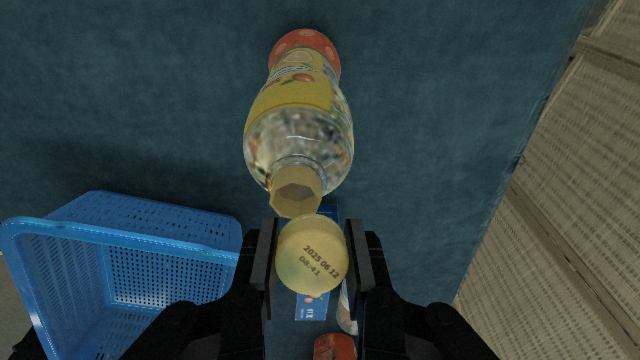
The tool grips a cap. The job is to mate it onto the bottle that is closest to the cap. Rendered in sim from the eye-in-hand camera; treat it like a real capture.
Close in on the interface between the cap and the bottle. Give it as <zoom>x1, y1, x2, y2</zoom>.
<zoom>250, 130, 430, 310</zoom>
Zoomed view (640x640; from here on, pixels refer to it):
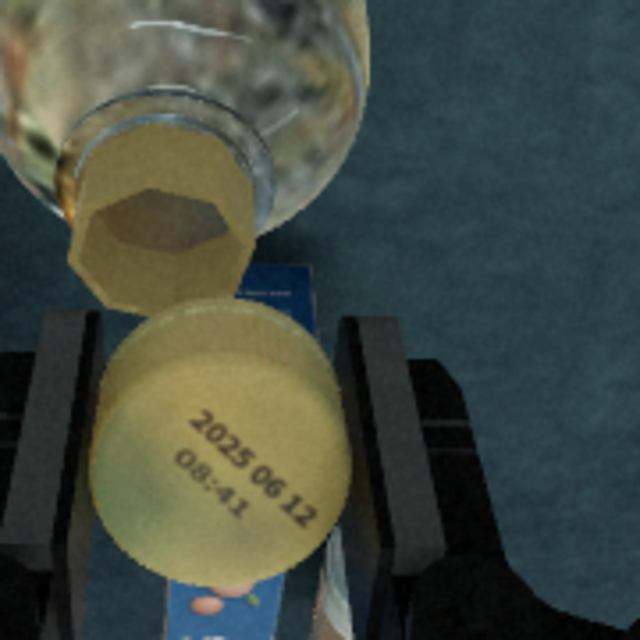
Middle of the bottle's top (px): (160, 253)
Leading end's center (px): (219, 409)
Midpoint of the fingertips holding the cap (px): (220, 400)
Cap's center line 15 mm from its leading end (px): (220, 471)
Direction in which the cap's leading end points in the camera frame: [-0.04, -0.28, 0.96]
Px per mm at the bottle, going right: 7.4
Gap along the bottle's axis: 19.1 mm
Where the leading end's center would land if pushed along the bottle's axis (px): (219, 304)
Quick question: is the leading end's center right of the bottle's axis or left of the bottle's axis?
Right
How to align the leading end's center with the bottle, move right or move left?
Left
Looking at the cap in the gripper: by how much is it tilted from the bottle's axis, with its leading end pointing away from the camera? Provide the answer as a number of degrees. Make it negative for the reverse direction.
21
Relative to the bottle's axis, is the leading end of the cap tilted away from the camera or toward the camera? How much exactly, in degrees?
Away, 21°
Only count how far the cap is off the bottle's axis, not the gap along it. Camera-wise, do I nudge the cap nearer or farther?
nearer
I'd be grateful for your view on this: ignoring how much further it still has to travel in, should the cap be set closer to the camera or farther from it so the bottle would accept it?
closer
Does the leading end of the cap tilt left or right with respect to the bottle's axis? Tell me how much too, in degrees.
0°
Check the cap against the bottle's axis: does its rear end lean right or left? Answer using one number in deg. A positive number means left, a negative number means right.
0
